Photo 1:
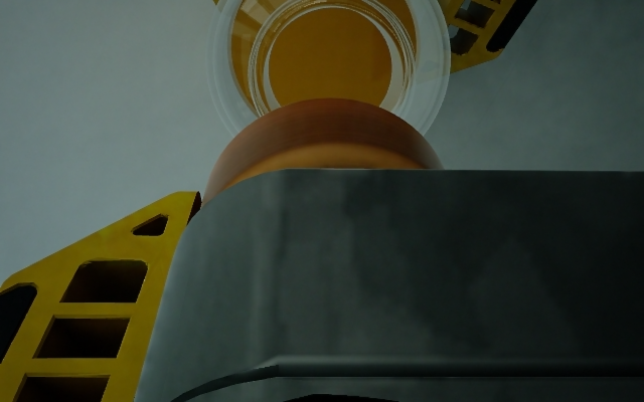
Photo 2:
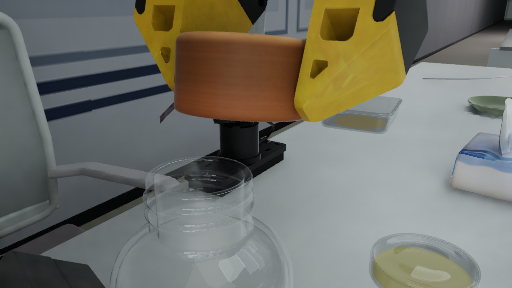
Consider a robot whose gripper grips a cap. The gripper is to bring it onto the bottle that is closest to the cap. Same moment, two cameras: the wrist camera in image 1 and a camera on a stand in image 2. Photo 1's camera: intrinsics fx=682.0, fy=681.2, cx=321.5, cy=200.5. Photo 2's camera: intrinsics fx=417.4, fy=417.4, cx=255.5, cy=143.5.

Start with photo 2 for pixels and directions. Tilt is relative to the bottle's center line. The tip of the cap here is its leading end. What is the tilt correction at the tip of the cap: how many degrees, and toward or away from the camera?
8° away from the camera

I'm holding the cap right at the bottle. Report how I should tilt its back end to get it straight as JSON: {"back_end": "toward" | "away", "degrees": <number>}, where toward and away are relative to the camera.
{"back_end": "toward", "degrees": 8}

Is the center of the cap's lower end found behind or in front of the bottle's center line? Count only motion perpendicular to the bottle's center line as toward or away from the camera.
behind

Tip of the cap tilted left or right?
Left

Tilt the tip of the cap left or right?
Right
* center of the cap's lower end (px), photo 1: [327, 213]
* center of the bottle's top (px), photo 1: [333, 80]
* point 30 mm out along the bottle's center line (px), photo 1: [339, 101]
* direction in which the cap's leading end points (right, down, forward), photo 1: [-0.04, -0.44, 0.90]
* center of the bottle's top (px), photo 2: [199, 173]
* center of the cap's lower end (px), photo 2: [241, 113]
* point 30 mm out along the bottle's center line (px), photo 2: [195, 84]
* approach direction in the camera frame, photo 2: [0.00, 0.95, 0.32]
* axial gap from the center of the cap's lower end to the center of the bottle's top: 15.5 mm
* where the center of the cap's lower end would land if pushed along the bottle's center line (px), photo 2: [241, 152]
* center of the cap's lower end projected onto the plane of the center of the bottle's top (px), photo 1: [325, 192]
